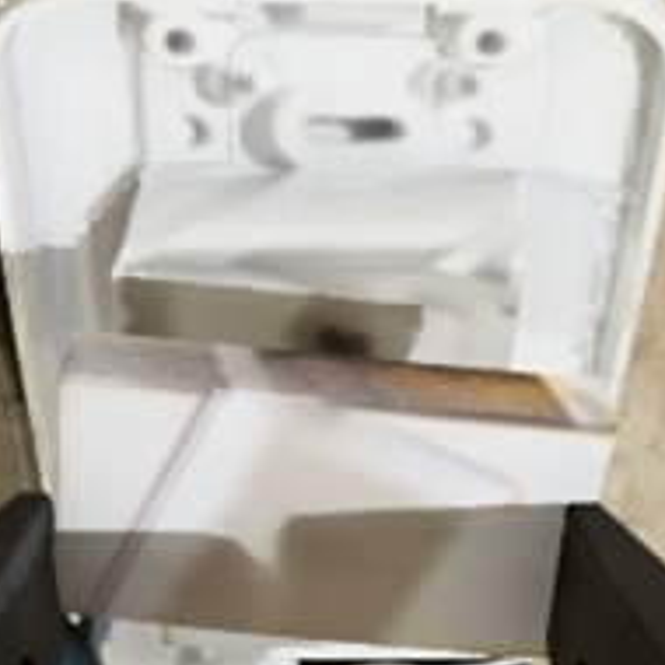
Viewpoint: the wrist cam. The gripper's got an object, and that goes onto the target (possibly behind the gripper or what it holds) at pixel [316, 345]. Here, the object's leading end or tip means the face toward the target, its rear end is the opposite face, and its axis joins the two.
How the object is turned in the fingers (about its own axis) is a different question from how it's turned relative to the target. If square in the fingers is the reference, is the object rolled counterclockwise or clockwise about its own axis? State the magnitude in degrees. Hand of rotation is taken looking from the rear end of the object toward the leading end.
Clockwise, 6.3°
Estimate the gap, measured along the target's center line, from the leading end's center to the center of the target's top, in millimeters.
33.6 mm
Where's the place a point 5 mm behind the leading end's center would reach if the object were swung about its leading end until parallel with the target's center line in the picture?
(319, 529)
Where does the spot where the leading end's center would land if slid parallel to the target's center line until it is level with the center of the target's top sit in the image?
(322, 261)
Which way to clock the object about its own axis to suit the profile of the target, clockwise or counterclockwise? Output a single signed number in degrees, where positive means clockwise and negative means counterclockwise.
-5.6
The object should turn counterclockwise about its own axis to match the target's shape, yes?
Yes
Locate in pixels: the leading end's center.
(320, 488)
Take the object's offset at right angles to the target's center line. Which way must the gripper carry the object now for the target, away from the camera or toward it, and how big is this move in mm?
Away from the camera, 12.1 mm.
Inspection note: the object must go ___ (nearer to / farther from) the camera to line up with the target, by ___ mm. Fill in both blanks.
Farther from, 12.1 mm
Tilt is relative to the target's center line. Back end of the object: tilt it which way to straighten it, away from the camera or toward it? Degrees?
Away from the camera, 13.0°
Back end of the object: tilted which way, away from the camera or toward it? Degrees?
Toward the camera, 13.0°
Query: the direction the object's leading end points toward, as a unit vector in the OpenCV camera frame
[-0.04, -0.44, 0.90]
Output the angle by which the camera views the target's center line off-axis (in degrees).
40.9°
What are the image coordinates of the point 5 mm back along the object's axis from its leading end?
(320, 520)
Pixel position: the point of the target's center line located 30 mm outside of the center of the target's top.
(313, 544)
